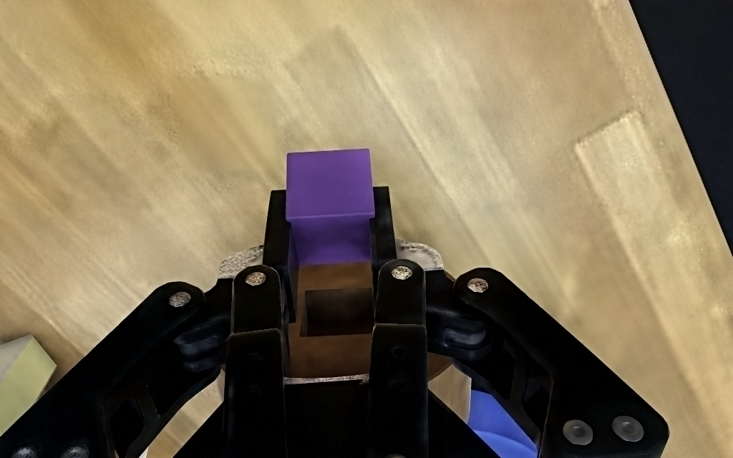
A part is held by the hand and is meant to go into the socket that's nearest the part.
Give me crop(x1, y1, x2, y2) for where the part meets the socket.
crop(200, 90, 530, 420)
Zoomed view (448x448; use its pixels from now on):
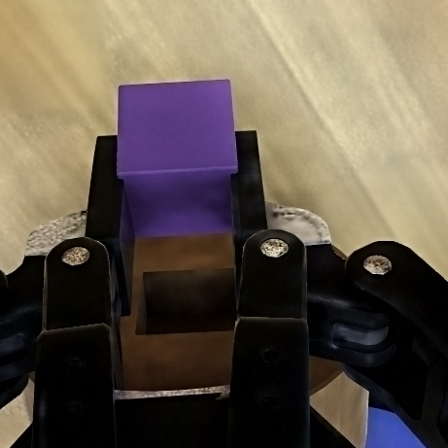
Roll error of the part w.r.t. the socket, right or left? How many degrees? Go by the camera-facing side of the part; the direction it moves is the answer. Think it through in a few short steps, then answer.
Across its leading end, its midline runs from [129, 195] to [235, 188]
Matched to the socket, that would run from [129, 193] to [235, 190]
So it's rolled about 2° right
Final answer: Right, 2°
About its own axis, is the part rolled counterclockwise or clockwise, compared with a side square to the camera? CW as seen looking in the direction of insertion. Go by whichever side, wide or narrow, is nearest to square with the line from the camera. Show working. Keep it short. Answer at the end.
Across its leading end, its midline runs from [129, 195] to [235, 188]
Square to the camera, that would run from [129, 197] to [234, 186]
So it's rolled about 3° clockwise
Final answer: Clockwise
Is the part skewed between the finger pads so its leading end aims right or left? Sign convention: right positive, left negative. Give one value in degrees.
0
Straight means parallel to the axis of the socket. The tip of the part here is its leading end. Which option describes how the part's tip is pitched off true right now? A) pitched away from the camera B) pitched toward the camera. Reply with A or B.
A
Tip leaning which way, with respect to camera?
Away from the camera.
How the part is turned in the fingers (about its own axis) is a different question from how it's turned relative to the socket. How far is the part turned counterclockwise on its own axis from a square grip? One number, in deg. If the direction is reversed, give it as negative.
1
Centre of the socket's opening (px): [191, 299]
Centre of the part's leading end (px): [182, 191]
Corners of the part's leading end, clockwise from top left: [129, 153], [231, 147], [238, 233], [129, 239]
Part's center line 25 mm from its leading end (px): [175, 125]
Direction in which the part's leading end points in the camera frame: [0.02, 0.58, 0.81]
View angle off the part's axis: 36°
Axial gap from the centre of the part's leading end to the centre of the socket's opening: 32.1 mm
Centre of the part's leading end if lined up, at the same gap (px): [183, 191]
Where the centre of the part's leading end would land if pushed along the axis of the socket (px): [190, 300]
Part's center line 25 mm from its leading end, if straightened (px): [174, 96]
